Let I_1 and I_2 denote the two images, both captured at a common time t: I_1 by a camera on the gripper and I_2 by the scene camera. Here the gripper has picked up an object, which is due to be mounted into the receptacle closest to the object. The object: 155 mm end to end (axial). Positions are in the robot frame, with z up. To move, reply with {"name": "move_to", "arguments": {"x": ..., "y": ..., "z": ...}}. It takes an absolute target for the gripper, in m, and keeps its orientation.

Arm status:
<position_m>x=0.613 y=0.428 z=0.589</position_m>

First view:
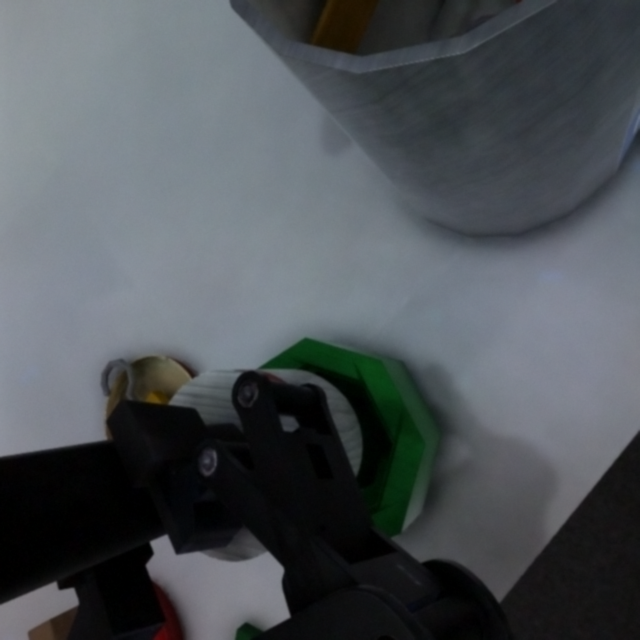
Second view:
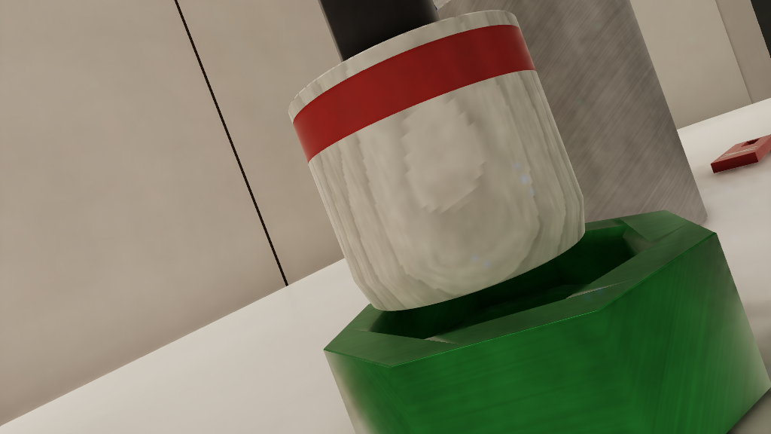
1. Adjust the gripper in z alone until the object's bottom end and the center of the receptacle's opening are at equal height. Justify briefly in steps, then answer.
Now at x=0.613 y=0.428 z=0.589
Move by x=0.000 y=0.000 z=-0.004
x: 0.613 + 0.000 = 0.613
y: 0.428 + 0.000 = 0.428
z: 0.589 - 0.004 = 0.585
Answer: {"name": "move_to", "arguments": {"x": 0.613, "y": 0.428, "z": 0.585}}
